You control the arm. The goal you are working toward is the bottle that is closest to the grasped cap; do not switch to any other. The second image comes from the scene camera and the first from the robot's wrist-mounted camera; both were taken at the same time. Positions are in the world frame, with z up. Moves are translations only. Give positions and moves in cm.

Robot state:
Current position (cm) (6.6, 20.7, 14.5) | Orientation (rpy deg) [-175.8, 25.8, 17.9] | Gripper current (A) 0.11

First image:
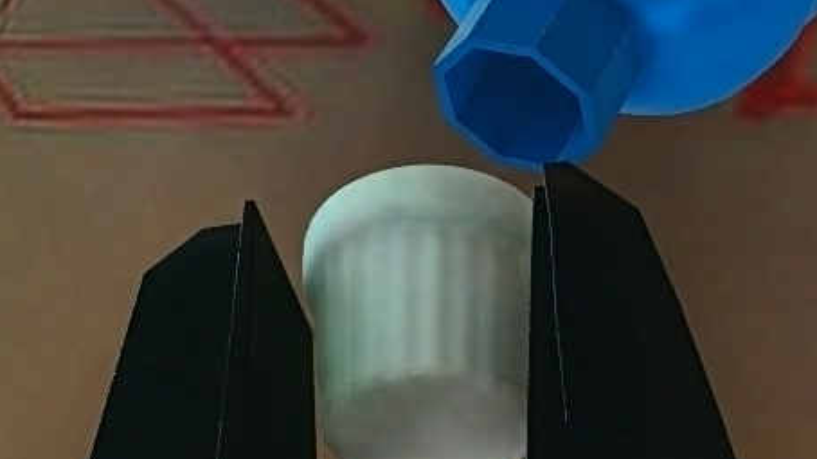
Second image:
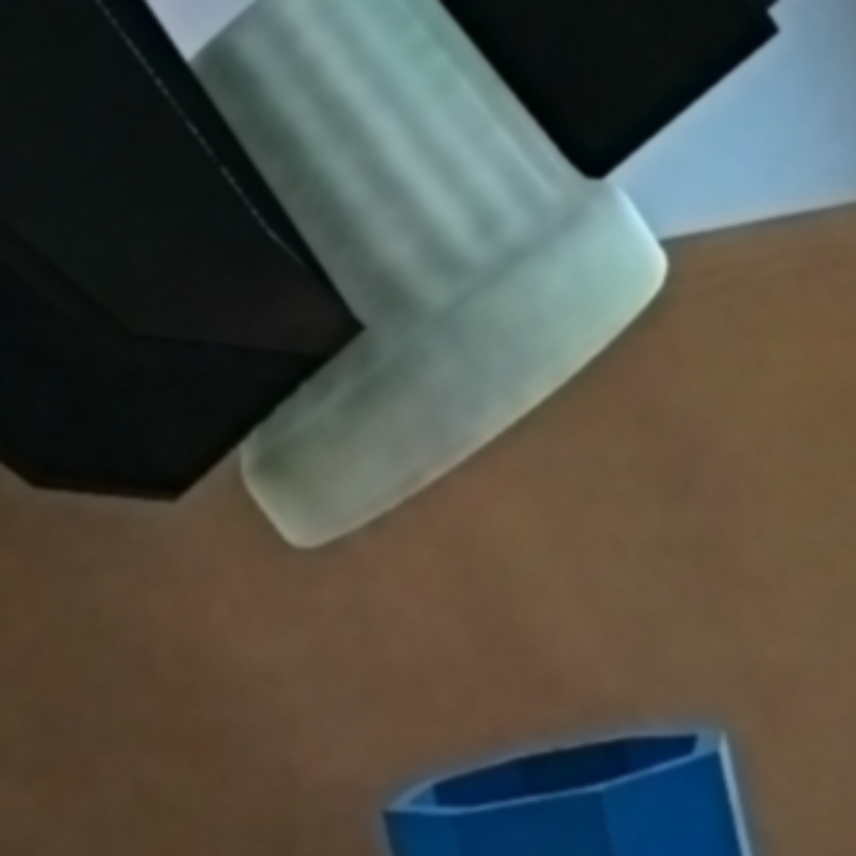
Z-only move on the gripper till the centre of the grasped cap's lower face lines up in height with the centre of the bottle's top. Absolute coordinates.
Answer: (6.6, 20.7, 12.3)
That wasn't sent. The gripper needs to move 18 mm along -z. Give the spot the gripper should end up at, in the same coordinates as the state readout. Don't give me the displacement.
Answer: (6.6, 20.7, 12.7)
